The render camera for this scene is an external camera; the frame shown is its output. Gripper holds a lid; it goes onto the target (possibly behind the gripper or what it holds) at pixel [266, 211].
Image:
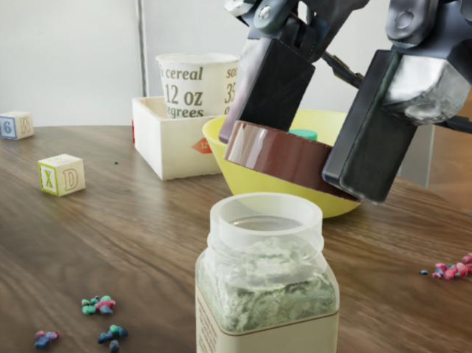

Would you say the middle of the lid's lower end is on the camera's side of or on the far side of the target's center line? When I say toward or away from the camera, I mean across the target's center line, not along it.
camera's side
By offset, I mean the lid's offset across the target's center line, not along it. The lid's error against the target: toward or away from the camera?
Toward
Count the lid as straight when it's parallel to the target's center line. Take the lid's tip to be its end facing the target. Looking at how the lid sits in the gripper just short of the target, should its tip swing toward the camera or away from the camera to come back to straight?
Its tip should swing 17° away from the camera.
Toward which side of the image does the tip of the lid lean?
Left
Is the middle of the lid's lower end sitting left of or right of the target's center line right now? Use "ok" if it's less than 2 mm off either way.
right
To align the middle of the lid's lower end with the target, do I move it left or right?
left
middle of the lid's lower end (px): [292, 180]
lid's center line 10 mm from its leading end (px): [302, 149]
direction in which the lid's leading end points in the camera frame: [-0.31, 0.95, 0.03]
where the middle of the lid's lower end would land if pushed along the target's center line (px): [291, 227]
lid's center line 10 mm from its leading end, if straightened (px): [294, 149]
